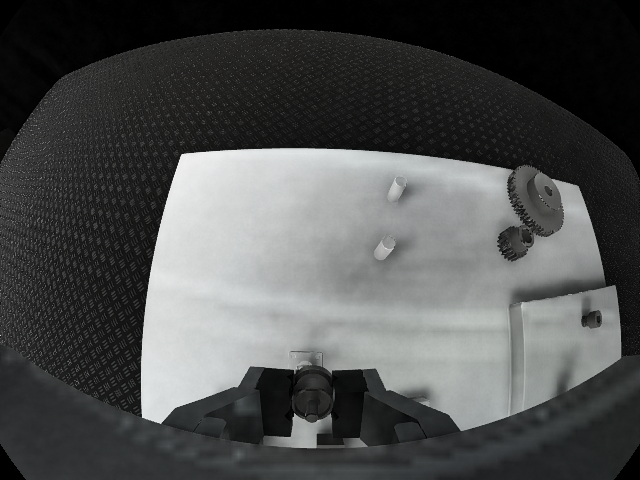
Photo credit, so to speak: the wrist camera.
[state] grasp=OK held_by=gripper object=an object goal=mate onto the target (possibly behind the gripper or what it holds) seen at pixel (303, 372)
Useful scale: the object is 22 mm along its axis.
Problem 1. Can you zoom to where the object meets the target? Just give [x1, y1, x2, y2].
[290, 360, 390, 460]
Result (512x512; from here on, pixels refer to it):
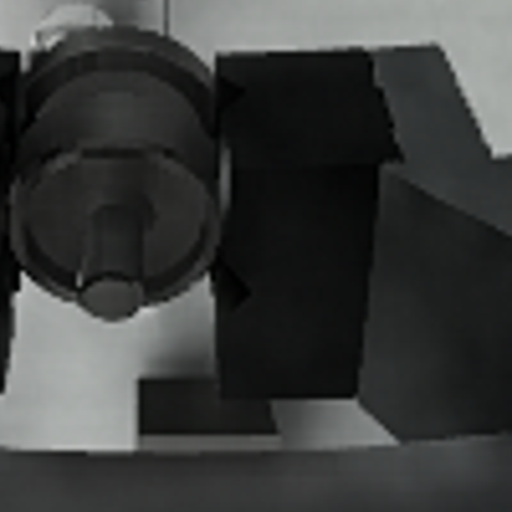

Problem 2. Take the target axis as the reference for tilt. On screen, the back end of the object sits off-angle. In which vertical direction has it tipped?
Down

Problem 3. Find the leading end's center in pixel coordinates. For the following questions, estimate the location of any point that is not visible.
x=119, y=113

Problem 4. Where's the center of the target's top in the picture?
x=71, y=64

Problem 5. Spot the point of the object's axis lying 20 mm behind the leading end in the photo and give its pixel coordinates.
x=112, y=277

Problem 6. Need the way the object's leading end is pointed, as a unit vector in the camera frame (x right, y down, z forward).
[0.00, 0.02, 1.00]

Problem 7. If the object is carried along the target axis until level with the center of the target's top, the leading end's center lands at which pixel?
x=121, y=60
